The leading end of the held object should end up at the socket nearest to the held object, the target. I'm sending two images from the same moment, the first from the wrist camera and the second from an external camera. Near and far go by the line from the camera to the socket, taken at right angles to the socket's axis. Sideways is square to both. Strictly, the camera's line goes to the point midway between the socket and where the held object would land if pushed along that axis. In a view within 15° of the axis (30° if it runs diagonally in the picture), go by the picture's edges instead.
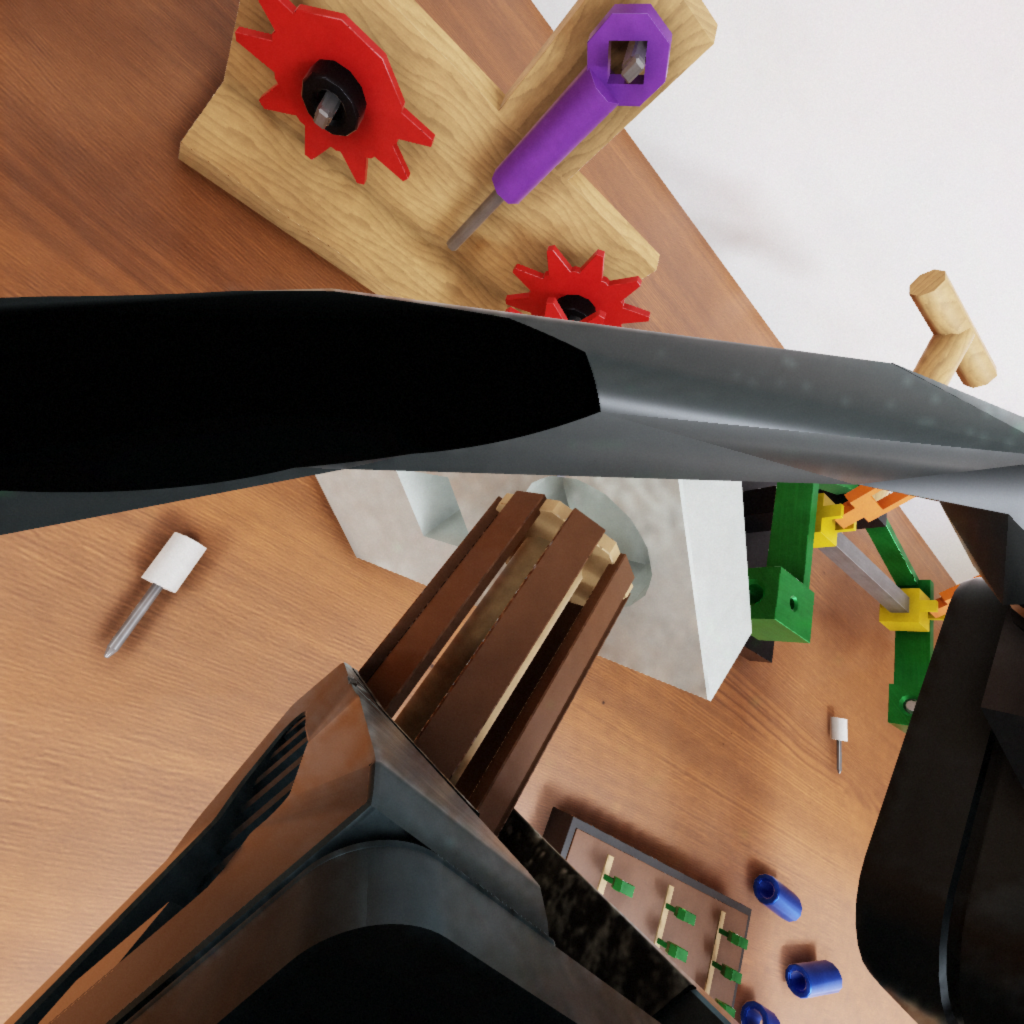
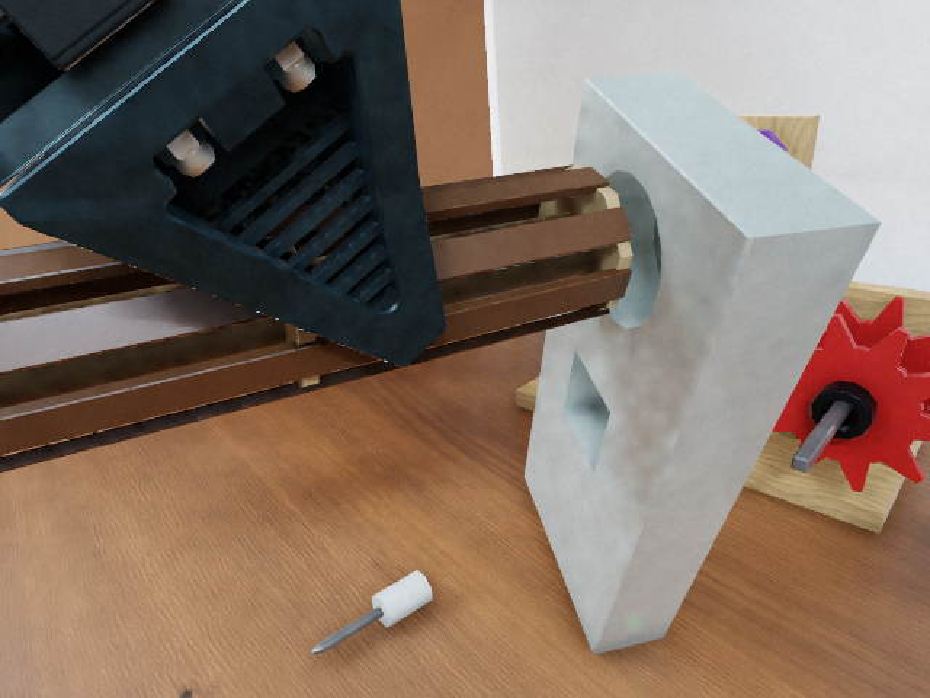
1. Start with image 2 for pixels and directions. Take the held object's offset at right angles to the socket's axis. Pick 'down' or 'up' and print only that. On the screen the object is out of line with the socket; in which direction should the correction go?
down
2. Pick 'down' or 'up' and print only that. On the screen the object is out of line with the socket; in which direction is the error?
up
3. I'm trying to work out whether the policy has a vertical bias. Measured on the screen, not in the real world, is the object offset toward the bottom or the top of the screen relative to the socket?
Top
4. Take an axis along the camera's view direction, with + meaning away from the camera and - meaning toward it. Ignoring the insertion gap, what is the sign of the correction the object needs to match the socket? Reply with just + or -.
-
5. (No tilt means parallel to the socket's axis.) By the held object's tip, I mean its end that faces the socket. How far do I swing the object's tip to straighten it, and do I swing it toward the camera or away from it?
11.9°, toward the camera
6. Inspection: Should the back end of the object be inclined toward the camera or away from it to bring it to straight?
The back end should be inclined 11.9° away from the camera.
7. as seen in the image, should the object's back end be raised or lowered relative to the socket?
it should be raised.
